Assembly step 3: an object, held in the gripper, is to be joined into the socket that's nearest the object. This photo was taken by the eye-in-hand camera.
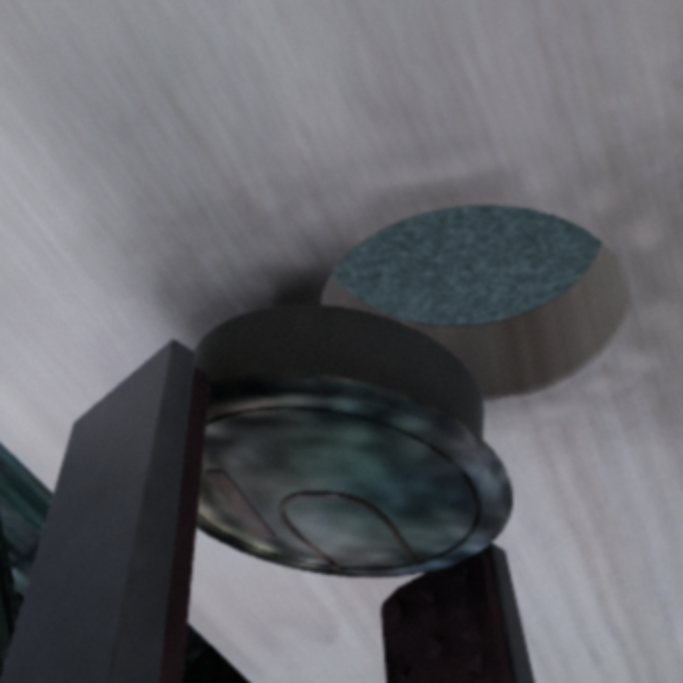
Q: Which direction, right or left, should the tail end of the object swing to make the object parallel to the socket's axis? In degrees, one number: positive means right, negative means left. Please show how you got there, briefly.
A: Leading end at (333, 397)
10 mm back along its center line: (323, 461)
If it were straight, that would be at (333, 461)
The difference has a component of 9.9 px left
At about 7.38 px/mm, that's 9.9 / 7.38 = 1.3 mm
Its tail end leans asin(1.3 / 10) = 7° that way, so its leading end points right
Answer: 7
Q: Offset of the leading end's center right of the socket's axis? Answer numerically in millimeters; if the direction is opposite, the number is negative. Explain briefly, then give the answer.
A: Leading end at (333, 397), socket at (472, 314)
Gap along the axis ≈ 10.4 mm
Pushed straight in, it lands at (333, 337)
Its miss has a component of 140.1 px left
Scale that way ≈ 6.75 px/mm
Offset = 140.1 / 6.75 = 20.8 mm
Answer: -20.8
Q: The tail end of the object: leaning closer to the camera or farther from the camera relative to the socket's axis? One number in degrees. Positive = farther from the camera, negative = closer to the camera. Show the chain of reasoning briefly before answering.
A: If it were straight, the object would be seen about 56° from end-on
It's seen about 57° from end-on
Its tail end leans 57 - 56 = 1° farther from the camera, so its leading end points closer to the camera
Answer: 1
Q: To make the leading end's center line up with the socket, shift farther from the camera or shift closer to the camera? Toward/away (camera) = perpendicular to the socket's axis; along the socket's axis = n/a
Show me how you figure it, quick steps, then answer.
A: Leading end at (333, 397), socket at (472, 314)
Gap along the axis ≈ 10.4 mm
Pushed straight in, it lands at (333, 337)
Its miss has a component of 16.3 px farther from the camera
Scale that way ≈ 4.24 px/mm
Offset = 16.3 / 4.24 = 3.8 mm
Answer: Closer
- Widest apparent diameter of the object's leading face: 299 px
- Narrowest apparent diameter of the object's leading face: 167 px
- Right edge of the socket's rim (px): (628, 306)
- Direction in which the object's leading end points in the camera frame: [0.14, -0.65, 0.75]
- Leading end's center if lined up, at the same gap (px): (480, 374)
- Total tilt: 8°
